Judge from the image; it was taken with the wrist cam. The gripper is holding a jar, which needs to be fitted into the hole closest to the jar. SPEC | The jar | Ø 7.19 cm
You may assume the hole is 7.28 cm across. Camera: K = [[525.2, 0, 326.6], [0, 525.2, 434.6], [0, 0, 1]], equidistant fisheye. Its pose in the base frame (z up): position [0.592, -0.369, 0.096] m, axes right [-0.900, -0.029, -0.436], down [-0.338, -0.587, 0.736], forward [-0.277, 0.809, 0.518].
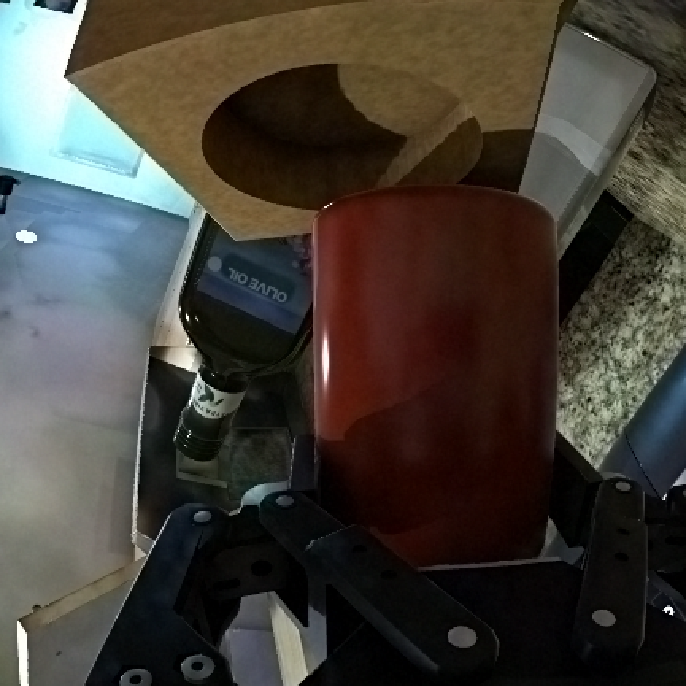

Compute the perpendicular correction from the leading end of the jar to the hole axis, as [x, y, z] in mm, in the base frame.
[30.4, -15.0, 1.2]
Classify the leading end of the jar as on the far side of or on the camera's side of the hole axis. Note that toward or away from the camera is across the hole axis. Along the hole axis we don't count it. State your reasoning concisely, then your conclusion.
Leading end at (433, 212), hole at (342, 152)
Gap along the axis ≈ 7.5 mm
Pushed straight in, it lands at (432, 190)
Its miss has a component of 40.6 px away from the camera
Scale that way ≈ 1.73 px/mm
Offset = 40.6 / 1.73 = 23.5 mm
Answer: Far side
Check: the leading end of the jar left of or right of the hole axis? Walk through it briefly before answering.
Leading end at (433, 212), hole at (342, 152)
Gap along the axis ≈ 7.5 mm
Pushed straight in, it lands at (432, 190)
Its miss has a component of 87.7 px right
Scale that way ≈ 3.57 px/mm
Offset = 87.7 / 3.57 = 24.6 mm
Answer: Right
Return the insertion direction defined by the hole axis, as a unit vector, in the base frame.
[0.33, 0.61, -0.72]
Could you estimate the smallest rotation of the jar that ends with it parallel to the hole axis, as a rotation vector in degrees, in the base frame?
[11, 1, 6]
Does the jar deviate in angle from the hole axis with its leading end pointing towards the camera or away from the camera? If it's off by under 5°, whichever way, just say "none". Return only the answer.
Towards
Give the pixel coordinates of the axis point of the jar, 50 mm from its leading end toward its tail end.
(436, 379)
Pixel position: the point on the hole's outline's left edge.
(209, 166)
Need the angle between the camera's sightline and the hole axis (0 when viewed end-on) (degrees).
58°
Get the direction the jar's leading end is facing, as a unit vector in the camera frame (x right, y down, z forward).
[-0.02, -0.98, -0.19]
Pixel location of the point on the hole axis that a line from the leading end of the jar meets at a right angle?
(342, 176)
